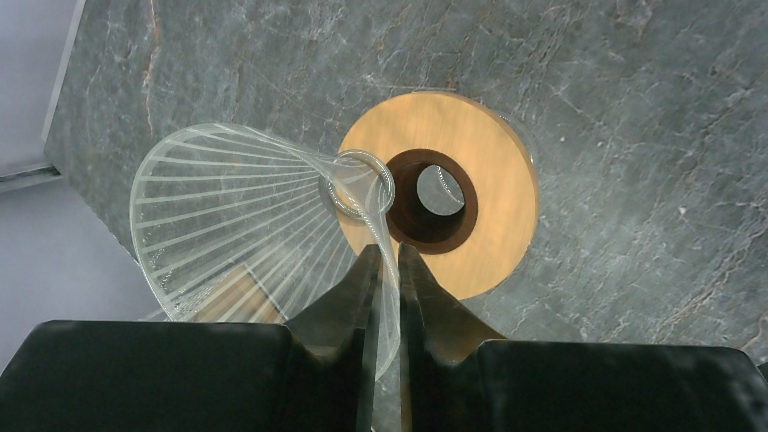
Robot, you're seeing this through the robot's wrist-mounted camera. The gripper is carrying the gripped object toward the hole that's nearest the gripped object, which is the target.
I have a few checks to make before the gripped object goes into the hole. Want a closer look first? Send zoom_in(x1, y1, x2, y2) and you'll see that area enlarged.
zoom_in(170, 0, 530, 360)
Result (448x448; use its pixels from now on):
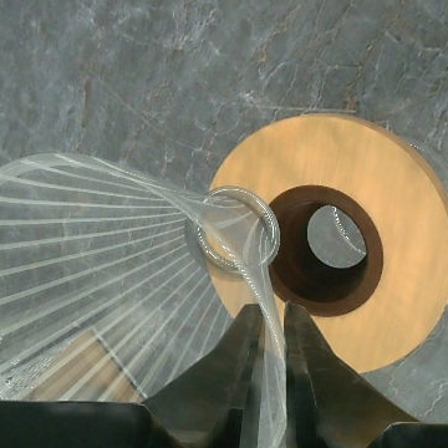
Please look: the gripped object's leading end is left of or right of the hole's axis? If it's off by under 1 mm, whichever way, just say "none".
Left
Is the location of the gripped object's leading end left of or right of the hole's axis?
Left
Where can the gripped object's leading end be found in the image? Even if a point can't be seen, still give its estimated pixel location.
[237, 230]
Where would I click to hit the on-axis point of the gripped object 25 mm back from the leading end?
[205, 258]
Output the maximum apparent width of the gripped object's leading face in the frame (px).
94
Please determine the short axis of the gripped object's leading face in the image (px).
78
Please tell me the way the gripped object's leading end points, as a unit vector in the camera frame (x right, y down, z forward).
[0.37, -0.42, 0.83]
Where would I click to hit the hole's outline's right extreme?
[366, 261]
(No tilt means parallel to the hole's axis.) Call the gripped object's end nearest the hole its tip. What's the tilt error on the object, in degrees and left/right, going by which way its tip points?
5° left
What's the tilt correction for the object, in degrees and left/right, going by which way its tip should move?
5° right
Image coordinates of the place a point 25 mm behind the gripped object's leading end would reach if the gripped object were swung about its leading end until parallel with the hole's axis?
[199, 249]
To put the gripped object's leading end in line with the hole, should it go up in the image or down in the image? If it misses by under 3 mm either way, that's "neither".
Down
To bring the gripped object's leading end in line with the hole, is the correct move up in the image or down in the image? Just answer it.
Down
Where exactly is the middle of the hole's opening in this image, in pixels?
[315, 253]
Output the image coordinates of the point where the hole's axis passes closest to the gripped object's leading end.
[258, 297]
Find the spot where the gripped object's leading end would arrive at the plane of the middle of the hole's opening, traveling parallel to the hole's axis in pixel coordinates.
[299, 197]
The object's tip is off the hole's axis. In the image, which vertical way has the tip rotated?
Up
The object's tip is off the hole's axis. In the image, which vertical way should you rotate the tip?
Down
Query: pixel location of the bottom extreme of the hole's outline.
[314, 301]
